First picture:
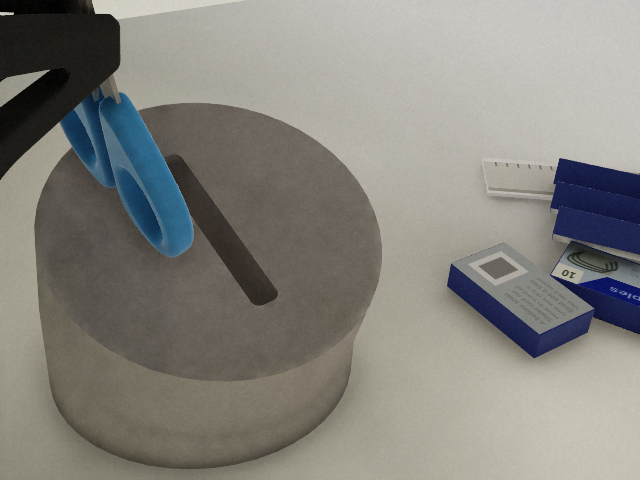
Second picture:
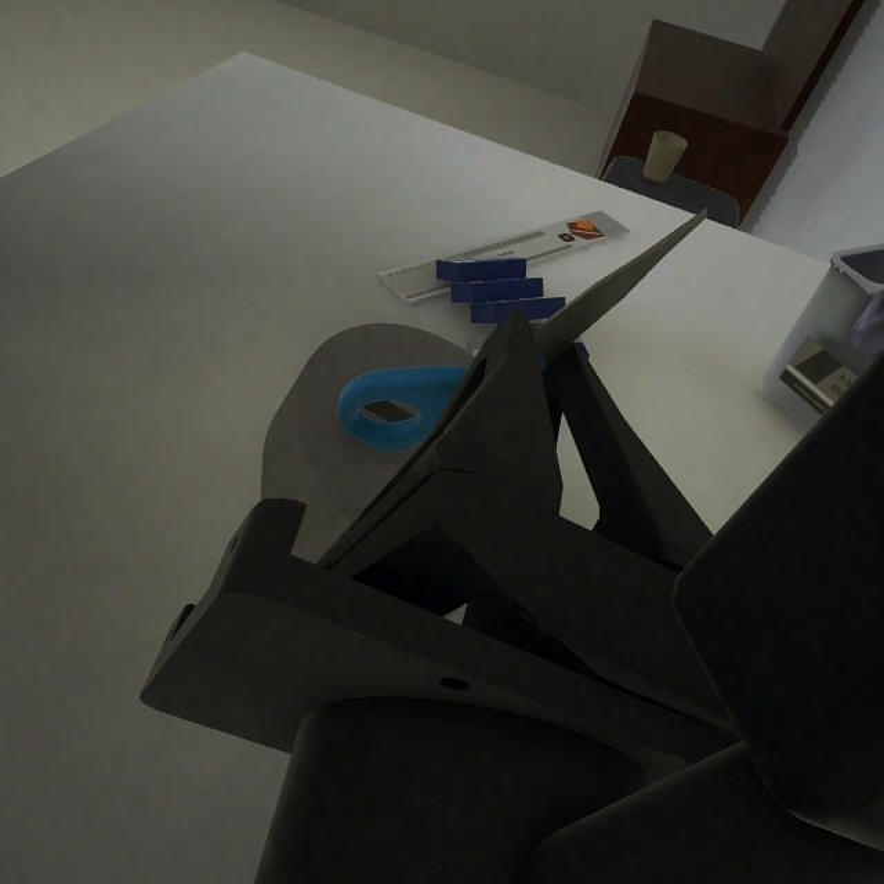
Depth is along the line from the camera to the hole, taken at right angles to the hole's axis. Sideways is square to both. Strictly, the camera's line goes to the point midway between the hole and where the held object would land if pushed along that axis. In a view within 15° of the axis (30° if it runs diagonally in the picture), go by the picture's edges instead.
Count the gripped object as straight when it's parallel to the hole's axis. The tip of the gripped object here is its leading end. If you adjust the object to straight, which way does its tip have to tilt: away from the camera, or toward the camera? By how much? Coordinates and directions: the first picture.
Toward the camera, 7 degrees
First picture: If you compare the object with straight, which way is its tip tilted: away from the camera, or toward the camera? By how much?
Away from the camera, 7 degrees
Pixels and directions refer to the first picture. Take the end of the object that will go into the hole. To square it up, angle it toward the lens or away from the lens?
Toward the lens
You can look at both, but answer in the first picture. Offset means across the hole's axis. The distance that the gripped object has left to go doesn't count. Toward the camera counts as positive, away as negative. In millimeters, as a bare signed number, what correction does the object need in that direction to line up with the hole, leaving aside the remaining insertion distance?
-4.1
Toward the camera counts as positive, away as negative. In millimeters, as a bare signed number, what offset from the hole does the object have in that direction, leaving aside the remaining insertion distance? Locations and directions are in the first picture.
4.1
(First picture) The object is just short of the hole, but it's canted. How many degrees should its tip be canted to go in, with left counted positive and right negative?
+10°
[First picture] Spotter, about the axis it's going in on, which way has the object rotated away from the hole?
Counterclockwise
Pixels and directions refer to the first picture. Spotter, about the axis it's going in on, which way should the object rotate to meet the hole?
Clockwise
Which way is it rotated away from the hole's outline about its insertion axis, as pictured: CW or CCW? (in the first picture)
CCW
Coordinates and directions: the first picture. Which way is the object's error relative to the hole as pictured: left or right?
Left
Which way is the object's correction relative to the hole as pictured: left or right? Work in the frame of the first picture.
Right
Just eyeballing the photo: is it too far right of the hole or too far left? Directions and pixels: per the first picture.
It's too far left.
